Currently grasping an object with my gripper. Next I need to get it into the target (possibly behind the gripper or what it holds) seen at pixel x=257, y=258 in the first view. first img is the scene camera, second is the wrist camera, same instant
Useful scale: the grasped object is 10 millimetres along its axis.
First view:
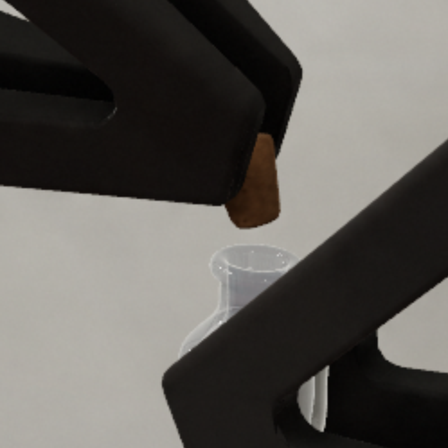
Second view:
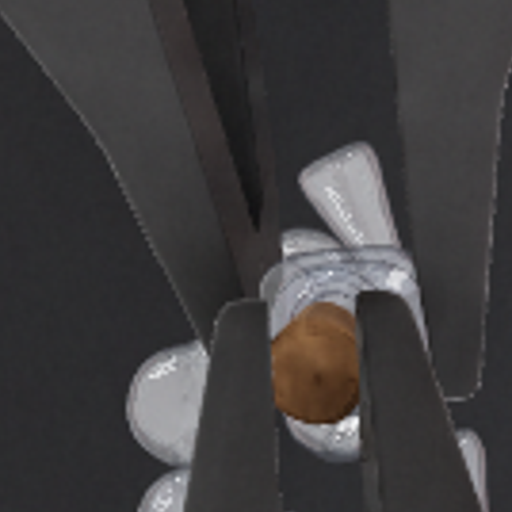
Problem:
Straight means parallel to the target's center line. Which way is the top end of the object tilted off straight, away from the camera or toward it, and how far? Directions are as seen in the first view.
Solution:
Away from the camera, 10 degrees
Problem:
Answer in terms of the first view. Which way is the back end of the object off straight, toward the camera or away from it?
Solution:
Away from the camera, by 10°.
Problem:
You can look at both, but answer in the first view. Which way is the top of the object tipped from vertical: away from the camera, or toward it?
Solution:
away
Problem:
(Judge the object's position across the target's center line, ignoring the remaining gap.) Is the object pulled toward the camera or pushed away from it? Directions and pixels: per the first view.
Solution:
pulled
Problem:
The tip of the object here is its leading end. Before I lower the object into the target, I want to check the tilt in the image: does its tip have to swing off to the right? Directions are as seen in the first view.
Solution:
No
